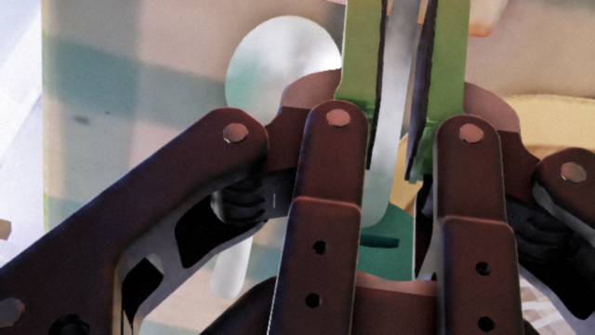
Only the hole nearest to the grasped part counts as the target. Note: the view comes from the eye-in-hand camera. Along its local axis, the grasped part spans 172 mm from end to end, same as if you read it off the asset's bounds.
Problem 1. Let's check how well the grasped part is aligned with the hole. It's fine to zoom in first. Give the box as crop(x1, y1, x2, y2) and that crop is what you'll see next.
crop(220, 110, 390, 280)
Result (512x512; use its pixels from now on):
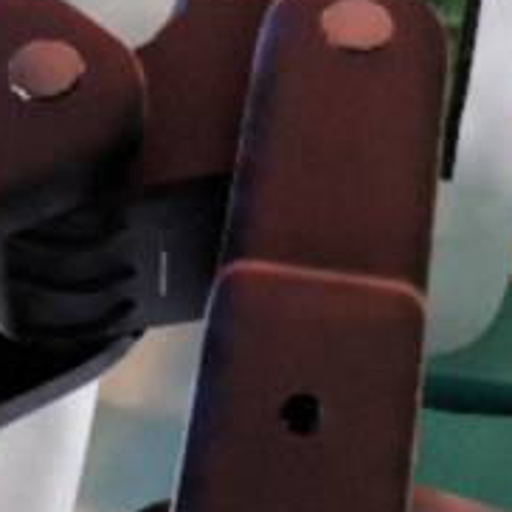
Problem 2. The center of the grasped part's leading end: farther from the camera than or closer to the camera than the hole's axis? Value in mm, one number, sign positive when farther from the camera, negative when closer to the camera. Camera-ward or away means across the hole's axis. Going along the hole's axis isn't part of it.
4
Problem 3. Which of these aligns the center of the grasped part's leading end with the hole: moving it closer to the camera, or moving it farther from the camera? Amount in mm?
4 mm closer
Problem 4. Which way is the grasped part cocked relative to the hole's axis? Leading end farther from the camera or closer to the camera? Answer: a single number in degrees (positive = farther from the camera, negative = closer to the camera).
5
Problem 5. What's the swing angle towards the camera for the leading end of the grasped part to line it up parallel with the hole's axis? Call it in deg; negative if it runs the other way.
5
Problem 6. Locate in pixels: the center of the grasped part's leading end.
[418, 350]
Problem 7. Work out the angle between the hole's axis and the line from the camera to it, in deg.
39
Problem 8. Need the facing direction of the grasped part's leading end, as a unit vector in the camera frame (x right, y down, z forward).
[-0.05, 0.63, 0.77]
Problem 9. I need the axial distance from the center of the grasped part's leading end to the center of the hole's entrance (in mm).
1
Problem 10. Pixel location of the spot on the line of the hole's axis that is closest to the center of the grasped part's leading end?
[456, 388]
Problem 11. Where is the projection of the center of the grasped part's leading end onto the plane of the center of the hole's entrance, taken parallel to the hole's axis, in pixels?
[417, 357]
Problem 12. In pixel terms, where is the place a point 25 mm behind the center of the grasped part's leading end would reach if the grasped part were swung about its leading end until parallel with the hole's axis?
[450, 197]
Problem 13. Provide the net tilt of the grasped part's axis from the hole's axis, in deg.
5
